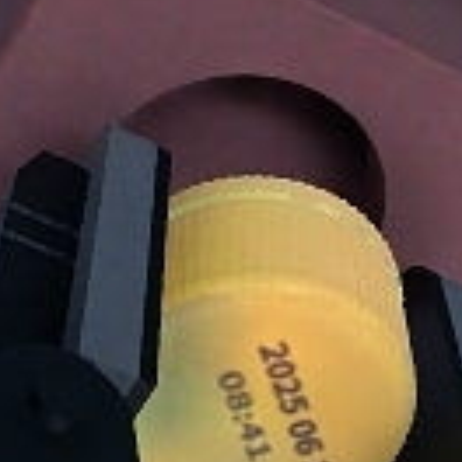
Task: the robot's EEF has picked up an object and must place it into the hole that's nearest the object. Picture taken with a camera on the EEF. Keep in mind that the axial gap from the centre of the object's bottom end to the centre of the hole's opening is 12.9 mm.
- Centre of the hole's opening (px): (233, 212)
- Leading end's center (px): (251, 300)
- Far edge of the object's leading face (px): (274, 412)
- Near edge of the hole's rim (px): (204, 78)
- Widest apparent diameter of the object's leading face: 299 px
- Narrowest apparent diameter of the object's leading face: 239 px
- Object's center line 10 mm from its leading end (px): (253, 366)
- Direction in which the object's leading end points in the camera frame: [-0.04, -0.45, 0.89]
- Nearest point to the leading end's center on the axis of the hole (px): (248, 283)
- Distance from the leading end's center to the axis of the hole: 2.2 mm
